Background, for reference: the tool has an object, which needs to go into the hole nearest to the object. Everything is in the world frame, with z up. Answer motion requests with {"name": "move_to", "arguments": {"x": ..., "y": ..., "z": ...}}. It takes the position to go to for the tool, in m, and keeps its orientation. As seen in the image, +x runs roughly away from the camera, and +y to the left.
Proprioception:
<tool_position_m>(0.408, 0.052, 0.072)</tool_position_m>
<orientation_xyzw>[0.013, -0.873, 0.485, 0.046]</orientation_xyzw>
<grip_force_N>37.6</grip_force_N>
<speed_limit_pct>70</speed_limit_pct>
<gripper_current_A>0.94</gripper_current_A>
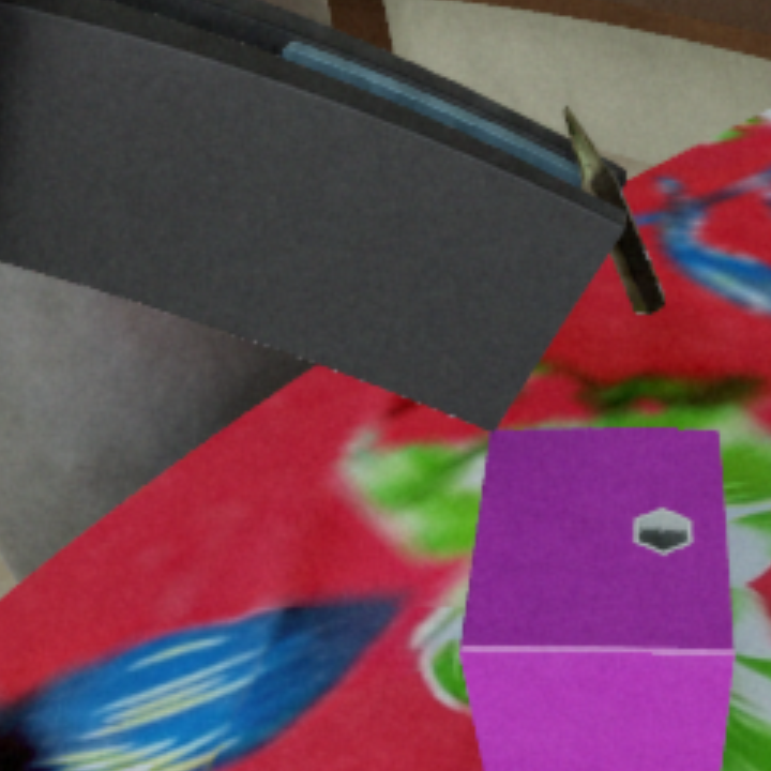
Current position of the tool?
(0.408, 0.052, 0.072)

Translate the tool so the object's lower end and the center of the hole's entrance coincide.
{"name": "move_to", "arguments": {"x": 0.403, "y": 0.051, "z": 0.041}}
